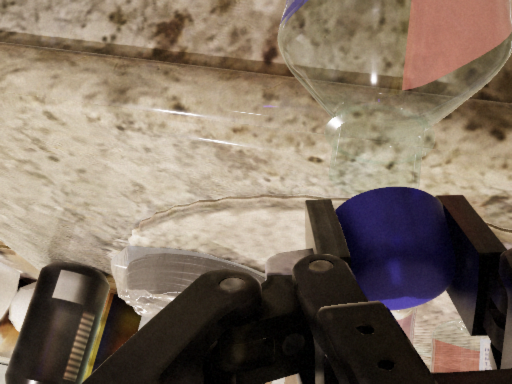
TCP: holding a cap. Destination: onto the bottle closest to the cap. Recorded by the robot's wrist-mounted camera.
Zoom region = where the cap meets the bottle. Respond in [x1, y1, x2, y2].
[280, 130, 490, 340]
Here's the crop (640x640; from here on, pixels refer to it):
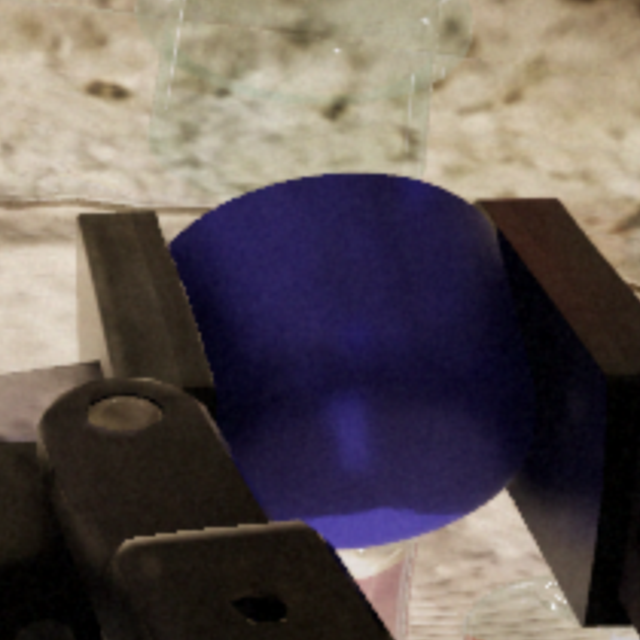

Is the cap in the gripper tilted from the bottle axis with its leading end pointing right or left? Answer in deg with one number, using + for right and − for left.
-14

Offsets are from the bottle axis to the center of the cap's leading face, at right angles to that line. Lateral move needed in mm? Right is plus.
-5 mm

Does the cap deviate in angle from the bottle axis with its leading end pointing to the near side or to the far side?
Far side

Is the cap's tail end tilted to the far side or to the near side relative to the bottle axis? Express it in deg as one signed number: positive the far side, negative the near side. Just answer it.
-15
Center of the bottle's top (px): (284, 154)
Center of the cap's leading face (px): (320, 283)
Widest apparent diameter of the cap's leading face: 358 px
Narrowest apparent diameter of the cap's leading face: 207 px
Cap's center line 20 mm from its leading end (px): (358, 477)
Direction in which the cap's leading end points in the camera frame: [-0.02, -0.76, 0.64]

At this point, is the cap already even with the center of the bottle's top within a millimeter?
No
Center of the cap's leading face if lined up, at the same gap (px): (268, 280)
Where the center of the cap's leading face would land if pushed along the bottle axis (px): (334, 155)
